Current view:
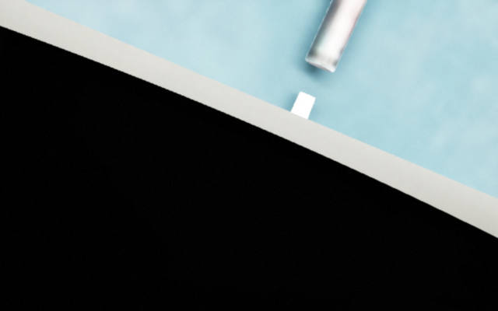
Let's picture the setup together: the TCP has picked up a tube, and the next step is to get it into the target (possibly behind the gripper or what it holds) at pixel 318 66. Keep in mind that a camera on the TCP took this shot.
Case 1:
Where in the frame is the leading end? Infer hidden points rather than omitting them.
[307, 94]

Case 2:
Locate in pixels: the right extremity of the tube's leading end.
[315, 98]

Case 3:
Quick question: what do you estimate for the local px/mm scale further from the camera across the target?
0.3

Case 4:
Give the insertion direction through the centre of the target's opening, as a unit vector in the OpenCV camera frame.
[0.41, -0.90, -0.12]

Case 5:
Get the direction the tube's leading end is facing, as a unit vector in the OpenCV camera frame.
[0.38, -0.92, -0.09]

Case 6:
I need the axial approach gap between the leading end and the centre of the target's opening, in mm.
10.5 mm

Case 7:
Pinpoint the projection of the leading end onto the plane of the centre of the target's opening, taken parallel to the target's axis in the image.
[320, 67]

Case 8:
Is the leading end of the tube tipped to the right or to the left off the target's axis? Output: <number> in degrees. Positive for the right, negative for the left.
-2

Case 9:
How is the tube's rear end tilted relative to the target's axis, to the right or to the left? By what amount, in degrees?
Right, 2°

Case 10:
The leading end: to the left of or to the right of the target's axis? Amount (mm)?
Right, 0.6 mm

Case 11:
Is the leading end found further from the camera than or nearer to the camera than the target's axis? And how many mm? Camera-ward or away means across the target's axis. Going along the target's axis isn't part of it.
Can't tell exactly from this view: somewhere between 5.0 mm nearer and 12.0 mm further. I'd look again from closer, or from another side.
